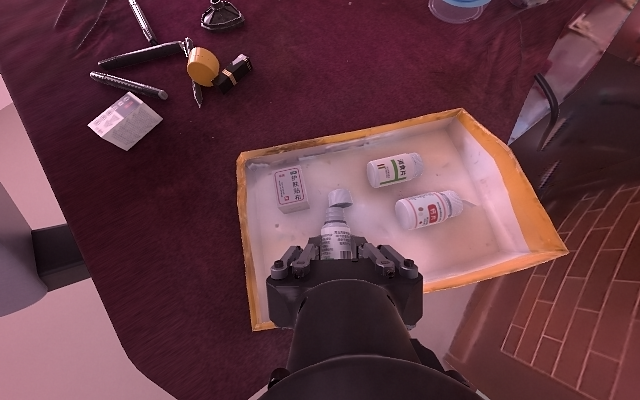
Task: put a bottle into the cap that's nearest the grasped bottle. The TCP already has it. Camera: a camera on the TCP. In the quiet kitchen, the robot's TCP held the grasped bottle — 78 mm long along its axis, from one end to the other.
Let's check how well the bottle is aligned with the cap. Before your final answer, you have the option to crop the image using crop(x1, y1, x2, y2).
crop(280, 170, 380, 270)
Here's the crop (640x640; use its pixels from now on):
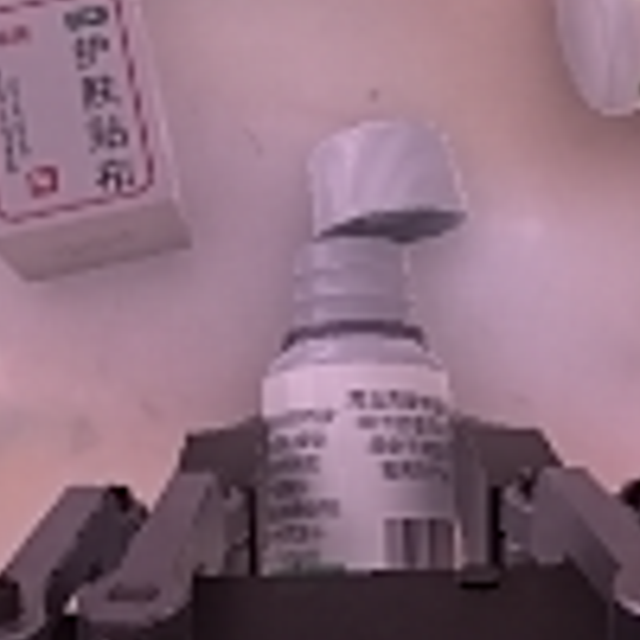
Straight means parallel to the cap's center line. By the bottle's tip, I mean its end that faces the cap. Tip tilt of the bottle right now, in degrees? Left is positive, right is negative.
-7°
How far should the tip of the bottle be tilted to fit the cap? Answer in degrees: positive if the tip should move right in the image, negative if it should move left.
-7°
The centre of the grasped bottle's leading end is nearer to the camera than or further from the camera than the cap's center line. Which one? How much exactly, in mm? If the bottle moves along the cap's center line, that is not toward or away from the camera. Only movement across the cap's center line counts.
Unclear from this view: somewhere between 7 mm nearer and 13 mm further. I'd look again from closer, or from another side.
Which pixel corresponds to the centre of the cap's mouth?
(392, 228)
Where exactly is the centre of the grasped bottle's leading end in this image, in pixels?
(351, 255)
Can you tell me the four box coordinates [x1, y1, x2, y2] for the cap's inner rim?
[324, 207, 460, 248]
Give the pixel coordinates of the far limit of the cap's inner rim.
(393, 245)
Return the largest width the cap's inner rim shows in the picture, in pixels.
138
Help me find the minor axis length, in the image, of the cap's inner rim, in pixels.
34
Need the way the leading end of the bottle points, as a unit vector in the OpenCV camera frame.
[-0.01, -0.94, 0.35]
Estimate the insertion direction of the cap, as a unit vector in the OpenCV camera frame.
[-0.13, -0.95, 0.29]
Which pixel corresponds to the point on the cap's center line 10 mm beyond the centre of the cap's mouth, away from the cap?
(401, 280)
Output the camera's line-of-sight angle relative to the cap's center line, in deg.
76
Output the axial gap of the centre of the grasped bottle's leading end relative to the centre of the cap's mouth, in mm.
3
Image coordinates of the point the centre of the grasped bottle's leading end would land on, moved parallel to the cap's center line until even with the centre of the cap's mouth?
(348, 239)
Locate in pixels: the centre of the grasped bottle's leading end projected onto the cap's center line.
(394, 244)
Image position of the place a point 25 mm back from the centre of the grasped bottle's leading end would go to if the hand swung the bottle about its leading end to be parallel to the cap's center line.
(372, 386)
